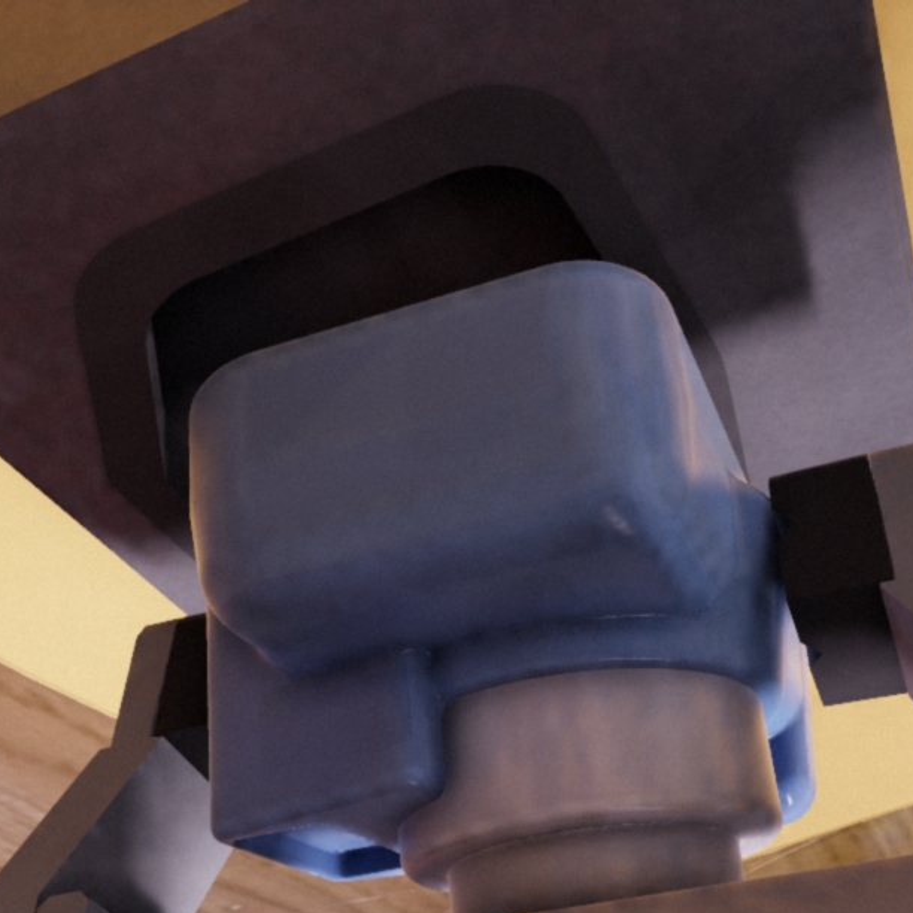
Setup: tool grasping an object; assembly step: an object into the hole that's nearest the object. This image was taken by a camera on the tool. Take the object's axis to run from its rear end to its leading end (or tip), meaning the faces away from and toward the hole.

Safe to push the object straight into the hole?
No. Tilt the object's rear end 4.1 degrees right and 9.9 degrees closer to the camera, pivoting on its leading end. Move the object 6 mm left and 11 mm farther from the camera. Then guide it straight in.

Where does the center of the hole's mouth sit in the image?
[458, 483]

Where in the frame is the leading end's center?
[513, 504]

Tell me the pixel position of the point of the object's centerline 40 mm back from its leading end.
[556, 872]

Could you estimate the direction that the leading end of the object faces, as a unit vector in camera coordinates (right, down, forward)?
[-0.10, -0.91, 0.40]

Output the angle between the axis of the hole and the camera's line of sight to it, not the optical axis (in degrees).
52.6 degrees

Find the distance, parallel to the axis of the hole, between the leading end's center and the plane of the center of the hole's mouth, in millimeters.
12 mm

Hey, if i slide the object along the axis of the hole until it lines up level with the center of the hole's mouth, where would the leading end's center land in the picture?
[496, 418]

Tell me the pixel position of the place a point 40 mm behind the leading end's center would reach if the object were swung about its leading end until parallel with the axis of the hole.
[583, 847]
